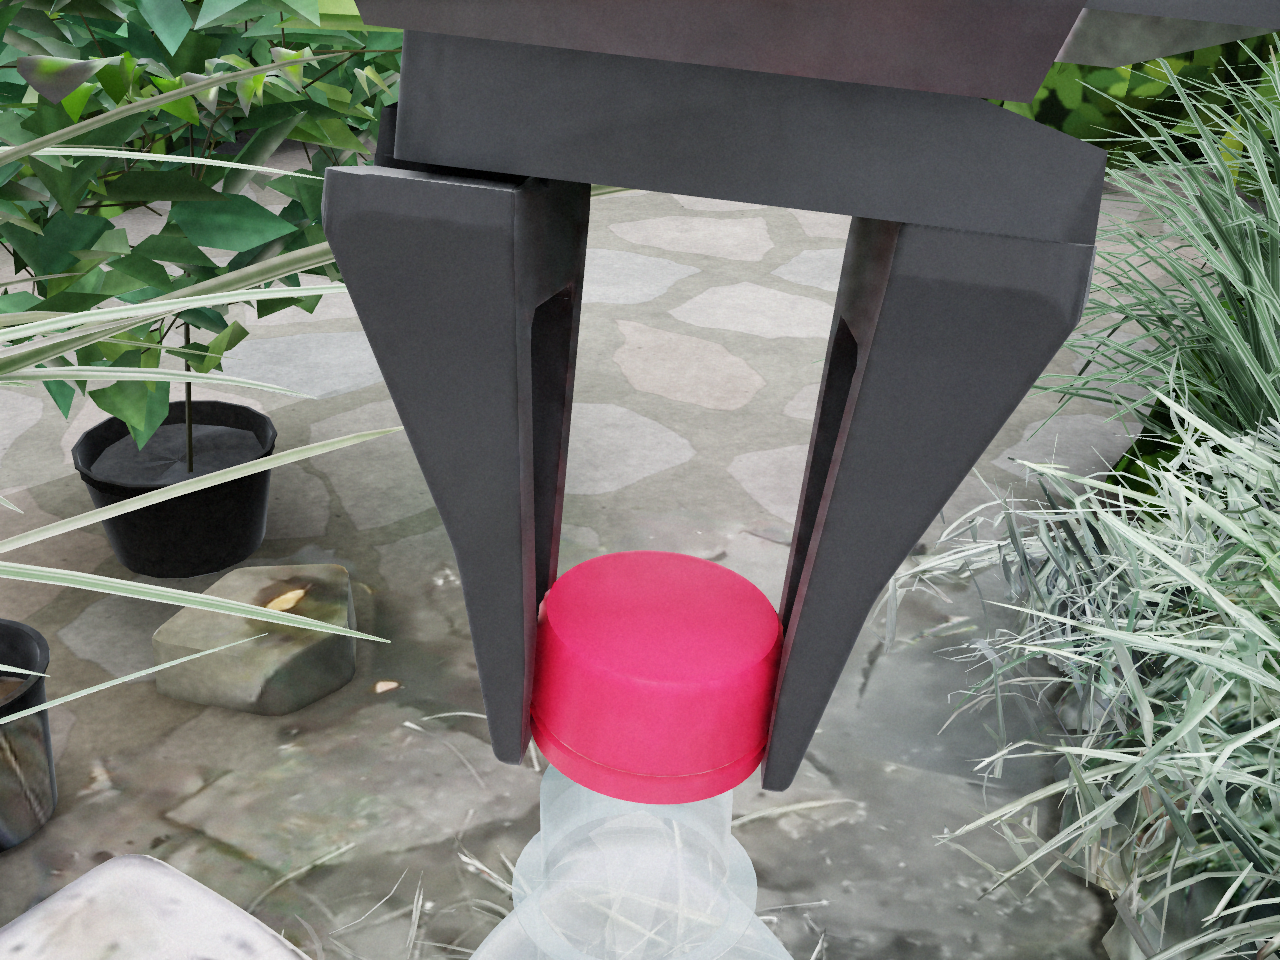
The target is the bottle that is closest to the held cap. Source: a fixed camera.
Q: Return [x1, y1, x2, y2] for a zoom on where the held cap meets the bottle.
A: [420, 560, 780, 920]
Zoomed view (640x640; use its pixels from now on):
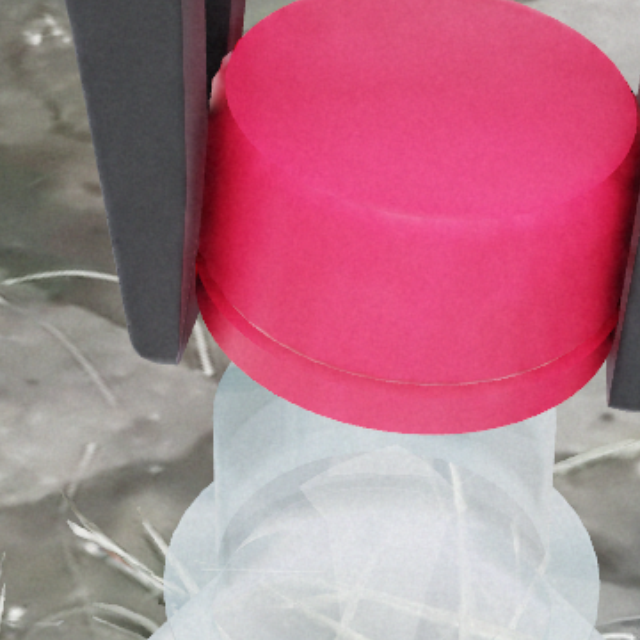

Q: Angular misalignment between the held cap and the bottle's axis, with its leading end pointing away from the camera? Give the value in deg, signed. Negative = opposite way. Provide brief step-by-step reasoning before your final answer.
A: If it were straight, the held cap would be seen about 52° from end-on
It's seen about 52° from end-on
Its rear end leans 52 - 52 = 0°
Final answer: 0

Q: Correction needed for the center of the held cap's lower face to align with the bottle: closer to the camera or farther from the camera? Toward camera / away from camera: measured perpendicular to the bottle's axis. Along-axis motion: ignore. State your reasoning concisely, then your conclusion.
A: Leading end at [407, 289], bottle at [385, 407]
Gap along the axis ≈ 5.1 mm
Pushed straight on, it lands at [406, 343]
Its miss has a component of 65.1 px farther from the camera
Scale that way ≈ 8.75 px/mm
Offset = 65.1 / 8.75 = 7.4 mm
Final answer: closer

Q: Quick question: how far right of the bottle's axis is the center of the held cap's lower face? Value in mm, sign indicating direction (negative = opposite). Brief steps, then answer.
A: Leading end at [407, 289], bottle at [385, 407]
Gap along the axis ≈ 5.1 mm
Pushed straight on, it lands at [406, 343]
Its miss has a component of 19.5 px right
Scale that way ≈ 13.48 px/mm
Offset = 19.5 / 13.48 = 1.4 mm
Final answer: 1.4

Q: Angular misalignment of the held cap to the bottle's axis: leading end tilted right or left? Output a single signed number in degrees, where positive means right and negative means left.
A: -5

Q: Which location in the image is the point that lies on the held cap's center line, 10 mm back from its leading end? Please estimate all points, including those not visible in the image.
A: [420, 180]

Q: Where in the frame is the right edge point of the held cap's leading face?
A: [619, 307]

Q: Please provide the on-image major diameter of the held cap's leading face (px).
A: 427

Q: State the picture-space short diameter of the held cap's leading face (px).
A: 270

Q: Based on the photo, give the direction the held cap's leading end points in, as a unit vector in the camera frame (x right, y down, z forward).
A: [-0.09, 0.87, 0.48]
